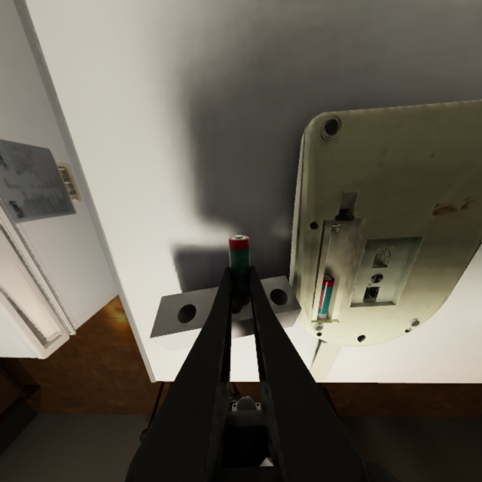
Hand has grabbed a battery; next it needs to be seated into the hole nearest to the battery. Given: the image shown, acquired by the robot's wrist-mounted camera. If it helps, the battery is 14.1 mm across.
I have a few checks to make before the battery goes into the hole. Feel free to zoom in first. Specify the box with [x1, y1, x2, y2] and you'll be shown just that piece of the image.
[180, 220, 320, 360]
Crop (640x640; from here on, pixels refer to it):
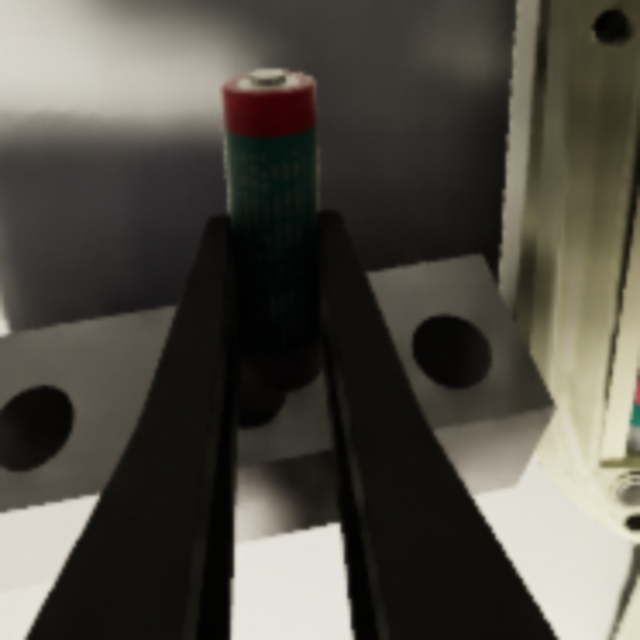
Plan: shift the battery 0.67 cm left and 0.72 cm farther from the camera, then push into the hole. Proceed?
No. Swing the battery's tail end 4° left and 24° closer to the camera, pivoting on its leading end. Then make that move, and slide it straight in.
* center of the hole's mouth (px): (247, 387)
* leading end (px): (282, 364)
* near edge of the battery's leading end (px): (288, 395)
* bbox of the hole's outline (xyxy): [207, 349, 287, 428]
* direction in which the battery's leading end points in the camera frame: [0.04, 0.96, 0.28]
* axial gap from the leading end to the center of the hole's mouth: 2.07 cm
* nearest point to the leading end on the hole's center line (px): (238, 332)
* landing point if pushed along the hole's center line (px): (287, 418)
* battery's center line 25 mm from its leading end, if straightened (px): (274, 279)
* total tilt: 24°
